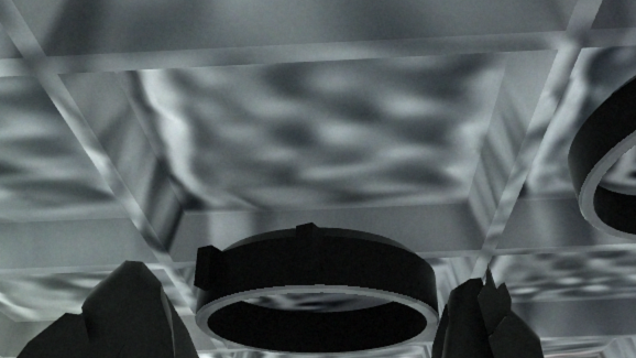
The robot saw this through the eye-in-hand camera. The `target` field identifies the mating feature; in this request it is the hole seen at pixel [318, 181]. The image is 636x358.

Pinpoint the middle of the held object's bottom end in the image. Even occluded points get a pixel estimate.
[317, 270]
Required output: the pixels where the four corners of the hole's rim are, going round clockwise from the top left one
[56, 73], [559, 48], [481, 249], [173, 261]
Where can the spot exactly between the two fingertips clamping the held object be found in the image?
[316, 293]
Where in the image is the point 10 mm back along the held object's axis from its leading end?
[317, 317]
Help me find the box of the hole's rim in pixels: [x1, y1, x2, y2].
[56, 48, 559, 261]
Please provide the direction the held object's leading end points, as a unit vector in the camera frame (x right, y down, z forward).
[0.00, -0.90, 0.44]
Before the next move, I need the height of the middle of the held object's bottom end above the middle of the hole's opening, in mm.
5.1 mm
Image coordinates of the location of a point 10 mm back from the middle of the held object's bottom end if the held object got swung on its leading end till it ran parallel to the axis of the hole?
[318, 316]
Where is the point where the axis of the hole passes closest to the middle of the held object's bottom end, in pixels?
[318, 206]
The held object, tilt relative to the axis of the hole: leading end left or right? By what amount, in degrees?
right, 1.0 degrees
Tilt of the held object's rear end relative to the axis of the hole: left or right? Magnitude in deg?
left, 1.0 degrees
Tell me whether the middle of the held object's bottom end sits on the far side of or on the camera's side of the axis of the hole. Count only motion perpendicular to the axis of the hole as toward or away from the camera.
far side
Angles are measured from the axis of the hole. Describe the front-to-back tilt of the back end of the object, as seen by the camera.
Leaning away from the camera
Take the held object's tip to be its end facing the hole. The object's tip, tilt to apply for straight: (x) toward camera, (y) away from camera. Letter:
y
